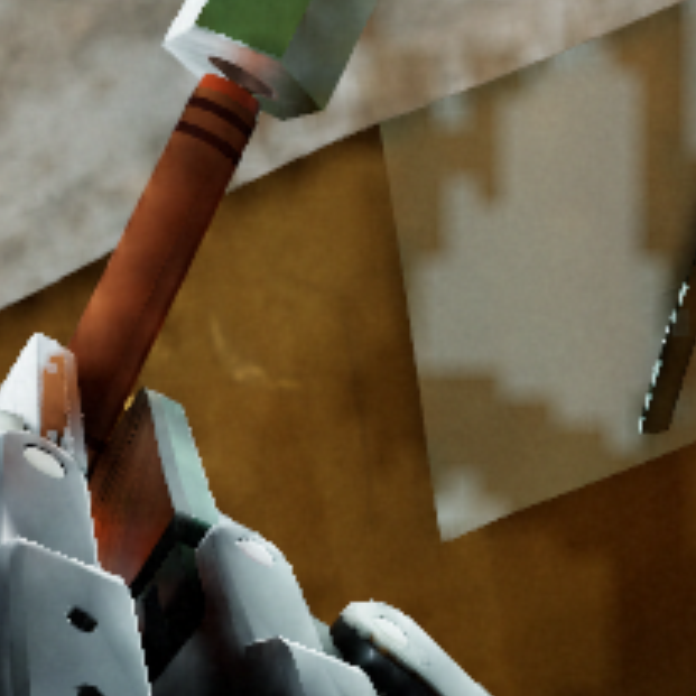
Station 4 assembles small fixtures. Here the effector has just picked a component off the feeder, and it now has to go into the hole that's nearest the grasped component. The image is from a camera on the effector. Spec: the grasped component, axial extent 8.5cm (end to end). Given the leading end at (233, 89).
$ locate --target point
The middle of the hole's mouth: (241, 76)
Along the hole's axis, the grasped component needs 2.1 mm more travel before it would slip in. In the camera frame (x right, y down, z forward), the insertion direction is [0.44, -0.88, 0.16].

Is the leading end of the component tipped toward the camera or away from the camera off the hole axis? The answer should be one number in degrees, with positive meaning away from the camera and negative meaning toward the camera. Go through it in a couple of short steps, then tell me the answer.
If it were straight, the component would be seen about 72° from end-on
It's seen about 68° from end-on
Its rear end leans 72 - 68 = 4° toward the camera, so its leading end points away from the camera
Answer: +4
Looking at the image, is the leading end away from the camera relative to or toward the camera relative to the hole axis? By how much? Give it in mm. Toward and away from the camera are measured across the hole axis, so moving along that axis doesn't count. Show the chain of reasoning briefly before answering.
Leading end at (233, 89), hole at (241, 76)
Gap along the axis ≈ 2.1 mm
Pushed straight in, it lands at (239, 79)
Its miss has a component of 3.1 px away from the camera
Scale that way ≈ 1.95 px/mm
Offset = 3.1 / 1.95 = 1.6 mm
Answer: Away, 1.6 mm
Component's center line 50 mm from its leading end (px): (104, 359)
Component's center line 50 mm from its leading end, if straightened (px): (97, 357)
